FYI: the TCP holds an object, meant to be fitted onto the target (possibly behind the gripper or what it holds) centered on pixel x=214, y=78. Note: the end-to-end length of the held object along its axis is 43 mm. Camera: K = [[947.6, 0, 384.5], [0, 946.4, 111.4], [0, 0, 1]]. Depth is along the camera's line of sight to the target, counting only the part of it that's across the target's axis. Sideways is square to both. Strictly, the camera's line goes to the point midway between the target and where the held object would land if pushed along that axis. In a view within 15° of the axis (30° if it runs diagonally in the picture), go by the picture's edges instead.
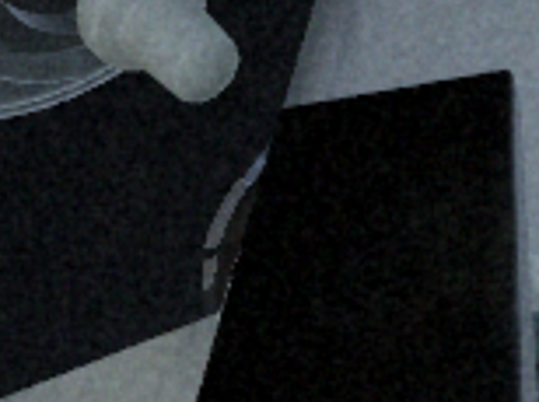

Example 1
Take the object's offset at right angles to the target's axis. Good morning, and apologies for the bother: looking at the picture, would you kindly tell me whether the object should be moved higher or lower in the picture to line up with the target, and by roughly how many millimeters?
Higher, by 3.5 mm

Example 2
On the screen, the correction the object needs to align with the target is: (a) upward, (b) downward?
(a) upward

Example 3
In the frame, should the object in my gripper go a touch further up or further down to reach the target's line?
up

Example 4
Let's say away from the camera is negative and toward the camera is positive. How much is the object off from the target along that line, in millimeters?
-3.0 mm

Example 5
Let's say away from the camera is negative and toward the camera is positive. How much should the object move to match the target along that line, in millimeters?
+3.0 mm

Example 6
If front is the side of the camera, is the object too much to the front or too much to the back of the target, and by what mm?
Too much to the back, 3.0 mm.

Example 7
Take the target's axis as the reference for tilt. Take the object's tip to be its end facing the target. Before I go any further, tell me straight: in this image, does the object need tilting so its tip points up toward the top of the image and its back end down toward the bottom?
Yes

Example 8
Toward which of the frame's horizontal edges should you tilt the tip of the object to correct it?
Toward the top edge

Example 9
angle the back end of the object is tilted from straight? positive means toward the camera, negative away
+15°

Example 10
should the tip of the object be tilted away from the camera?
no
